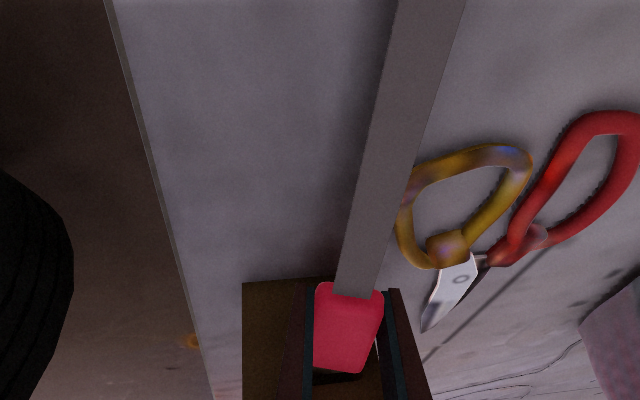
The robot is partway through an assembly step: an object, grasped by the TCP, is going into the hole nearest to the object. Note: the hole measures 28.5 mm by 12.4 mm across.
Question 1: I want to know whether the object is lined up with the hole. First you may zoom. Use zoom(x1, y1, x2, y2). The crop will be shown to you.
zoom(240, 210, 430, 400)
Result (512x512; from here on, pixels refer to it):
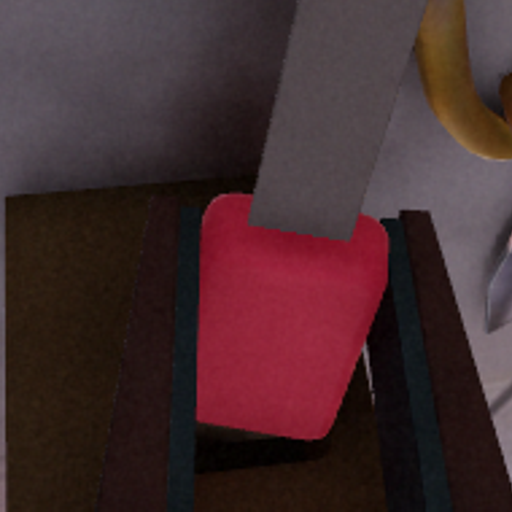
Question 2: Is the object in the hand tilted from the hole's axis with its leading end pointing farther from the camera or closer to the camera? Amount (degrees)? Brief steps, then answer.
If it were straight, the object would be seen about 17° from end-on
It's seen about 24° from end-on
Its tail end leans 24 - 17 = 7° farther from the camera, so its leading end points closer to the camera
Answer: 7 degrees closer
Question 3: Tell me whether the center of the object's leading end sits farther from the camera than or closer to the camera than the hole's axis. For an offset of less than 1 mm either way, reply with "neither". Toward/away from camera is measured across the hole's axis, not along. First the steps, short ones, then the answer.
Leading end at (253, 405), hole at (248, 430)
Gap along the axis ≈ 1.4 mm
Pushed straight in, it lands at (252, 408)
Its miss has a component of 22.2 px farther from the camera
Scale that way ≈ 5.81 px/mm
Offset = 22.2 / 5.81 = 3.8 mm
Answer: farther
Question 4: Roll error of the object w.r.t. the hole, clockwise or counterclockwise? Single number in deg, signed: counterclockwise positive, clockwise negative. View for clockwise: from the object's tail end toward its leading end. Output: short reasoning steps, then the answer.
Across its leading end, its midline runs from (186, 394) to (321, 417)
Matched to the hole, that would run from (185, 412) to (320, 399)
So it's rolled about 15° clockwise
Answer: -15
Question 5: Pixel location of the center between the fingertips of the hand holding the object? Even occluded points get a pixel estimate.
(284, 262)
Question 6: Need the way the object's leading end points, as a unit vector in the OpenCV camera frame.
[-0.08, 0.70, 0.71]
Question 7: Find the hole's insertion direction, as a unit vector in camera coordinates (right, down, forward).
[-0.05, 0.62, 0.78]
